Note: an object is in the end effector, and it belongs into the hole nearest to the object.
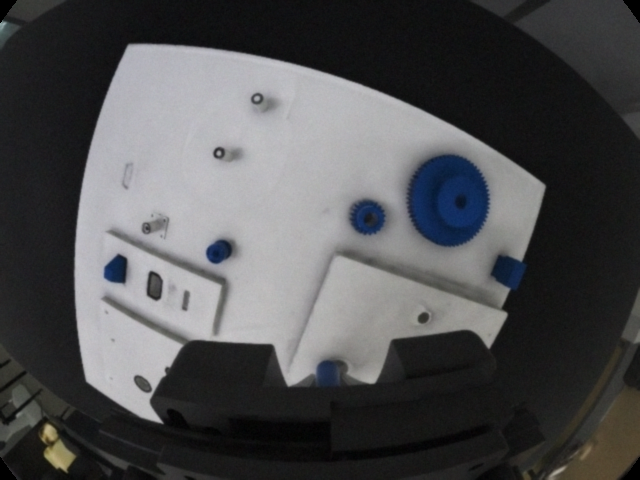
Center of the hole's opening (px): [336, 369]
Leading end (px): [327, 369]
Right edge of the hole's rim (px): [348, 368]
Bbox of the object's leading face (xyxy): [316, 360, 338, 379]
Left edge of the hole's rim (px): [324, 369]
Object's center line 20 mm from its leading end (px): [327, 382]
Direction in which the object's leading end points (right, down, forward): [0.01, 0.06, 1.00]
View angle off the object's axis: 24°
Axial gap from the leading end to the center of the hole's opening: 4.1 mm
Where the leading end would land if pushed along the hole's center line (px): [327, 366]

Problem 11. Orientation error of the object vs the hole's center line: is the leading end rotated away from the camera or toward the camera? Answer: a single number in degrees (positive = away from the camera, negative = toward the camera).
14

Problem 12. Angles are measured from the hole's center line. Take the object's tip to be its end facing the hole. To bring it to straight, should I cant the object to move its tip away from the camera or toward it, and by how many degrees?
Tip toward the camera, 14°

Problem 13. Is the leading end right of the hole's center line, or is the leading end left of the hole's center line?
Left

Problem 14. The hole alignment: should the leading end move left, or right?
Right
